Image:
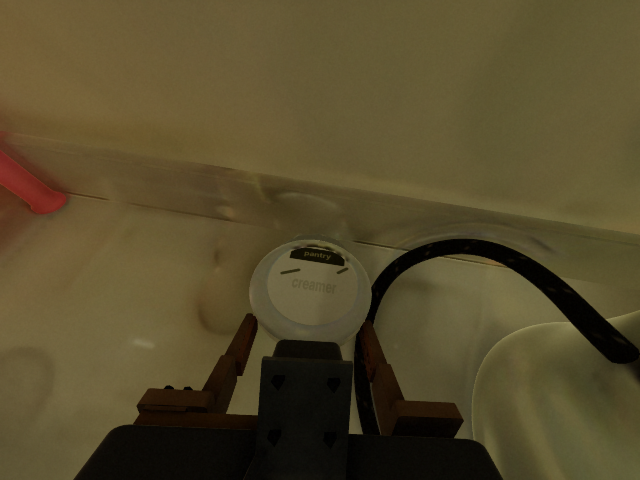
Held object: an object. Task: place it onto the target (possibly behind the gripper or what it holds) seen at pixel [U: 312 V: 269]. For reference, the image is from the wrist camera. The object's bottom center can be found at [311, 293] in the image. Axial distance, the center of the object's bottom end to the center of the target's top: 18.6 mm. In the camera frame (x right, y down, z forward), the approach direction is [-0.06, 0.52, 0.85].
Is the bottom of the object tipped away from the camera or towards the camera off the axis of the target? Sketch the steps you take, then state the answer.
If it were straight, the object would be seen about 18° from end-on
It's seen about 29° from end-on
Its back end leans 29 - 18 = 11° away from the camera, so its bottom points towards the camera
=> Towards

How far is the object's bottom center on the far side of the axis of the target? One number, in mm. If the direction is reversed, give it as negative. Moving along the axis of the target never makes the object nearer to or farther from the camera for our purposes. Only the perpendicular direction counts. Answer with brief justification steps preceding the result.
Bottom at [311, 293], target at [312, 269]
Gap along the axis ≈ 18.6 mm
Pushed straight on, it lands at [310, 300]
Its miss has a component of 30.4 px towards the camera
Scale that way ≈ 1.08 px/mm
Offset = 30.4 / 1.08 = 28.1 mm
=> -28.1
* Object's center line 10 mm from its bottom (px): [312, 286]
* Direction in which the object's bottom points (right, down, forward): [-0.07, 0.67, 0.74]
